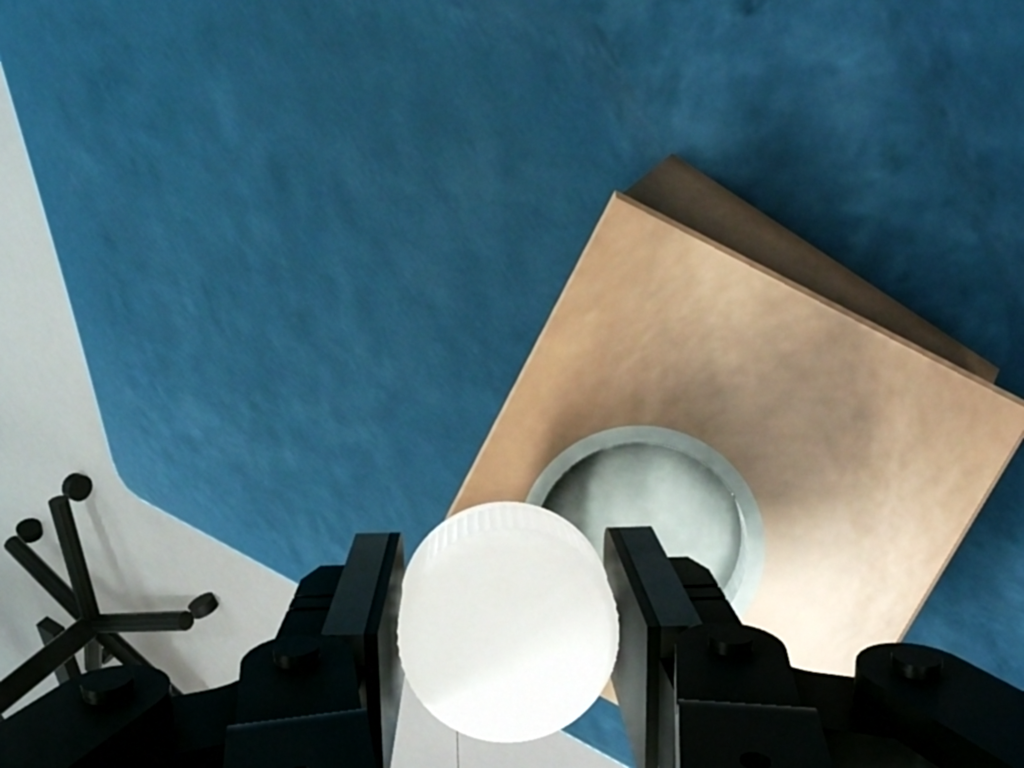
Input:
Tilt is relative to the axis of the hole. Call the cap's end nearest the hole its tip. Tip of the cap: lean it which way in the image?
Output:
Right
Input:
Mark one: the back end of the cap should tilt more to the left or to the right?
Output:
left
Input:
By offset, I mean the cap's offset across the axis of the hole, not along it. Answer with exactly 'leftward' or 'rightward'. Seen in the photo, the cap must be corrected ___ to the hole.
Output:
rightward
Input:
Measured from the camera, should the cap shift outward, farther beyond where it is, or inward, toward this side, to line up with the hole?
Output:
Inward
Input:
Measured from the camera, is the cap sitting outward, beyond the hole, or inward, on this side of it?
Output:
Outward
